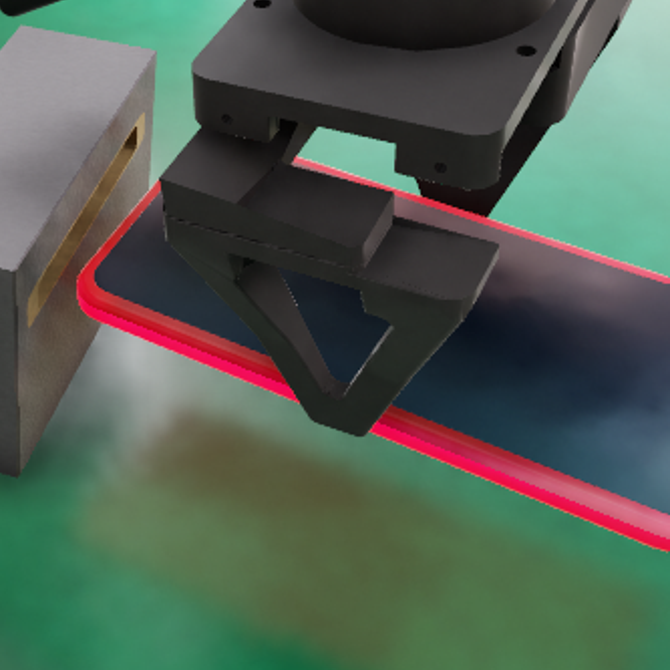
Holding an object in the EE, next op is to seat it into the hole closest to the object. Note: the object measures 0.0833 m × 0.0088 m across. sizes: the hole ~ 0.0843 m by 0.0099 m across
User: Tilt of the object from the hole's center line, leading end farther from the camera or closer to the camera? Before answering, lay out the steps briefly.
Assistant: If it were straight, the object would be seen about 77° from end-on
It's seen about 69° from end-on
Its rear end leans 77 - 69 = 8° closer to the camera, so its leading end points farther from the camera
Answer: Farther

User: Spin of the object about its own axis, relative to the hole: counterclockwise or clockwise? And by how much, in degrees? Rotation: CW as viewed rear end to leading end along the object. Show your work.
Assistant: Across its leading end, its midline runs from (72, 288) to (194, 142)
Matched to the hole, that would run from (72, 278) to (193, 151)
So it's rolled about 6° counterclockwise
Answer: Counterclockwise, 6 deg

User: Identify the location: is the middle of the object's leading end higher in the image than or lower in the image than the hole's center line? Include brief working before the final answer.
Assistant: Leading end at (136, 211), hole at (91, 209)
Gap along the axis ≈ 11.7 mm
Pushed straight in, it lands at (98, 202)
Its miss has a component of 8.8 px up in the image
Scale that way ≈ 3.43 px/mm
Offset = 8.8 / 3.43 = 2.6 mm
Answer: Higher
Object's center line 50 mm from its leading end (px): (296, 268)
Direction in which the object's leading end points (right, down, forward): [-0.84, -0.33, 0.42]
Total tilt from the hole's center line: 11 deg
